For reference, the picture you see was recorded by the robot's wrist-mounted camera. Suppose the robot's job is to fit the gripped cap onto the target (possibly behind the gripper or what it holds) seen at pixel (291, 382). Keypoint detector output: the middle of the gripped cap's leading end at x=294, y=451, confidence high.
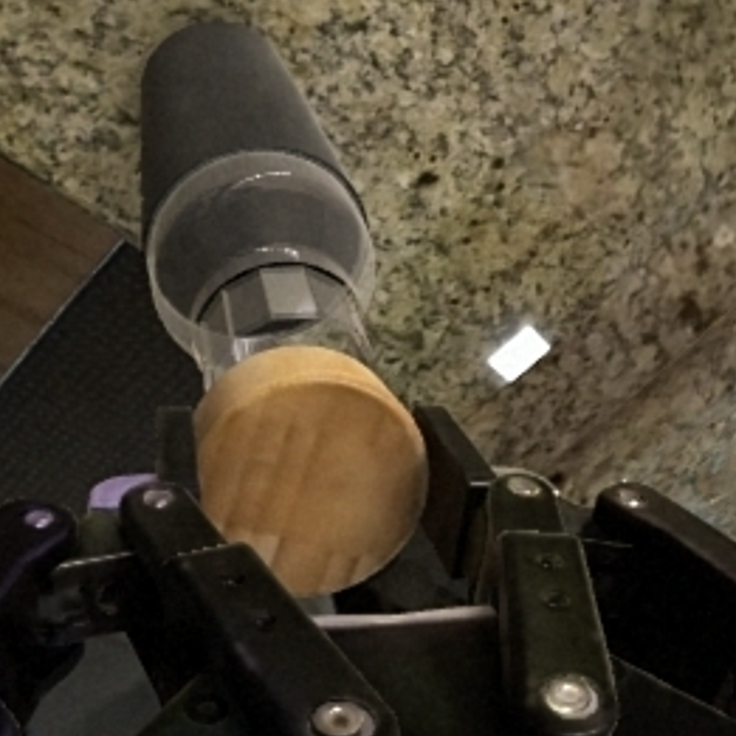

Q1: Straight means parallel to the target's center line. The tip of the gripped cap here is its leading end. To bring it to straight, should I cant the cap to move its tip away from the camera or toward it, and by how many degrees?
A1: Tip toward the camera, 22°
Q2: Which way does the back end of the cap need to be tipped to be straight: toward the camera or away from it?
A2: The back end needs to be tipped away from the camera.
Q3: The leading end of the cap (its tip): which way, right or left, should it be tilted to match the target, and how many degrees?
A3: Right, 4°
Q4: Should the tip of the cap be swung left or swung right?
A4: It should be swung right.
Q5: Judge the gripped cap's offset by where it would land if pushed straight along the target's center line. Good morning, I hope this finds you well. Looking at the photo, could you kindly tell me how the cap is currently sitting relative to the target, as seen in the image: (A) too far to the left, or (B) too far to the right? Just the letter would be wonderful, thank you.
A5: A
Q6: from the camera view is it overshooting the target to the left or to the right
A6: to the left
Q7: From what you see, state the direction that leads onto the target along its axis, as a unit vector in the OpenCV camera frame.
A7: [-0.05, -0.61, 0.79]
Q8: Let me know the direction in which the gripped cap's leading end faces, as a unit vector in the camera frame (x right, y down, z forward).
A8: [-0.03, -0.26, 0.96]
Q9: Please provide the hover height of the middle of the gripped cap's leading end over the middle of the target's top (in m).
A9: 0.0238
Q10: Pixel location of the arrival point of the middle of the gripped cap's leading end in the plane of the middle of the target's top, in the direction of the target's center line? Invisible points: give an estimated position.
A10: x=279, y=384
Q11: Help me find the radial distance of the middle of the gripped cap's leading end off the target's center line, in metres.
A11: 0.0028
